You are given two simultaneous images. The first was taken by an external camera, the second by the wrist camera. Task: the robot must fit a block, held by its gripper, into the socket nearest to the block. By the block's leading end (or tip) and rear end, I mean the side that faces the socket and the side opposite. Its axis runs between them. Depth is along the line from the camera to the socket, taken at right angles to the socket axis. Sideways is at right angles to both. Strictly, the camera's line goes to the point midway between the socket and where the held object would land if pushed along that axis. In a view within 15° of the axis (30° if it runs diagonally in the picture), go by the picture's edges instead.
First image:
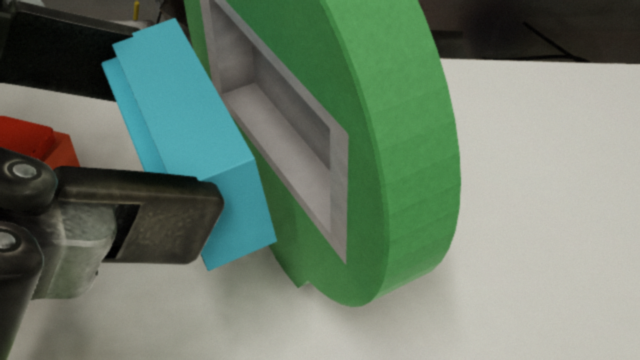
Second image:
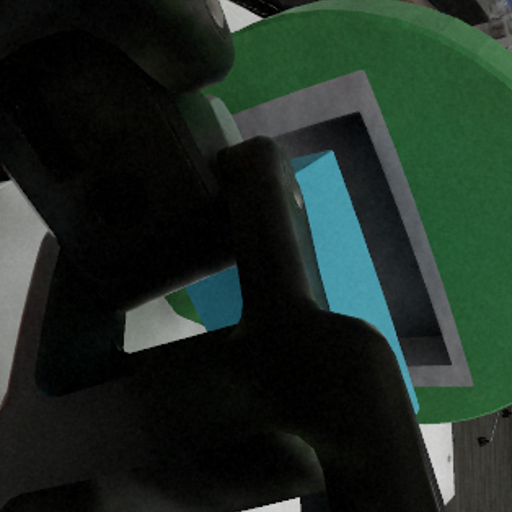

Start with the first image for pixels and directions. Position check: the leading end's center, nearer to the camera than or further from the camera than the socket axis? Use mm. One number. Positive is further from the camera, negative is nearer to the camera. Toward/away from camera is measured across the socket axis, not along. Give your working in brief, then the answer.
The first image: leading end at (223, 124), socket at (266, 108)
The second image: leading end at (323, 295), socket at (343, 262)
Let g be the gap along the axis, d the offset away from the first image's camera, and s the offset downward in the first image
s ≈ 0.0 mm
In the first image it looks 12.3 mm out along the axis: 0.95 g + 0.31 d = 12.3
In the second image it looks 0.2 mm across the axis (right is positive): -1.0 d + 0.01 s = 0.2
Solving: g = 13.0 mm, d = -0.2 mm
So: -0.2
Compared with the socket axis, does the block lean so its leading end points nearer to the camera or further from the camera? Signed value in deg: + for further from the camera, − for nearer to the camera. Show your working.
If it were straight, the block would be seen about 75° from end-on
It's seen about 84° from end-on
Its rear end leans 84 - 75 = 9° further from the camera, so its leading end points nearer to the camera
So: -9
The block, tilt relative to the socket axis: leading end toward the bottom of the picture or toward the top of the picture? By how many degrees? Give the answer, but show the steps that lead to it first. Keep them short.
Leading end at (223, 124)
20 mm back along its center line: (153, 152)
If it were straight, that would be at (154, 150)
The difference has a component of 1.7 px toward the bottom of the picture
At about 3.83 px/mm, that's 1.7 / 3.83 = 0.4 mm
Its rear end leans asin(0.4 / 20) = 1° that way, so its leading end points toward the top of the picture
So: up, 1 deg
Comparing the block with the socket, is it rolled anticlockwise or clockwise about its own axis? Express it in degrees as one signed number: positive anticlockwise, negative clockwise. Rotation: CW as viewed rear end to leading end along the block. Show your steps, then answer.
Across its leading end, its midline runs from (210, 79) to (235, 164)
Matched to the socket, that would run from (210, 79) to (235, 164)
So it's rolled about 0°
So: 0
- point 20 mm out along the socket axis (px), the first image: (200, 133)
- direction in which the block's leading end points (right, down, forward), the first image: [0.90, -0.38, 0.20]
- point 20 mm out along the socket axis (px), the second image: (309, 313)
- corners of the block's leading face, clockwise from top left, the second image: (221, 176), (332, 149), (420, 409), (316, 395)
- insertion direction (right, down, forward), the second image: [0.42, -0.60, 0.67]
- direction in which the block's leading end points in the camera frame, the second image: [0.55, -0.53, 0.64]
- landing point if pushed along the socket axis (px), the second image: (344, 263)
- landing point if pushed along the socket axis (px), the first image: (266, 108)
